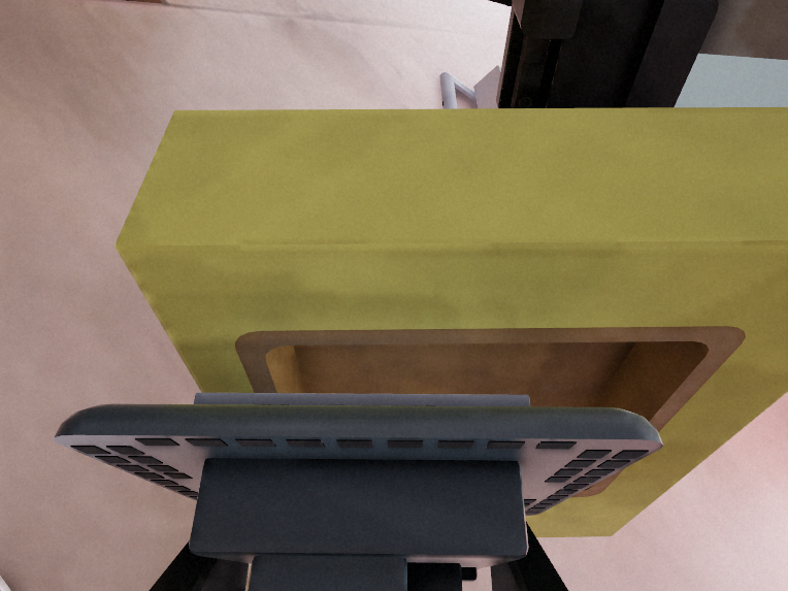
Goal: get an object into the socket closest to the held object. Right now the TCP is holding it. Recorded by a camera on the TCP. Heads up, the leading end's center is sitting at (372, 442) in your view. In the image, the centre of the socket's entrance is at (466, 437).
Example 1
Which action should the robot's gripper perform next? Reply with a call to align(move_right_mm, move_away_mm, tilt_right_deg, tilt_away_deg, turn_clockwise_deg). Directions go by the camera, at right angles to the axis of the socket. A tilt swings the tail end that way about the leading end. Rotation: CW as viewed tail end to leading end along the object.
align(20.7, 19.1, 2, -9, 1)
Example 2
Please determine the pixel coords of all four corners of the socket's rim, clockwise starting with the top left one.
(260, 345), (719, 340), (587, 492), (314, 495)
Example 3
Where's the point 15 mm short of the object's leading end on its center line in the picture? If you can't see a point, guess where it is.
(369, 522)
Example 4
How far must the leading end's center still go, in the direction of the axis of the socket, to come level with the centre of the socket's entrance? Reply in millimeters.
8 mm
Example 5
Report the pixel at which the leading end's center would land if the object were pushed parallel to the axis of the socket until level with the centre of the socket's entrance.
(373, 405)
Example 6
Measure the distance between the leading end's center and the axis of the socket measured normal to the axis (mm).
28
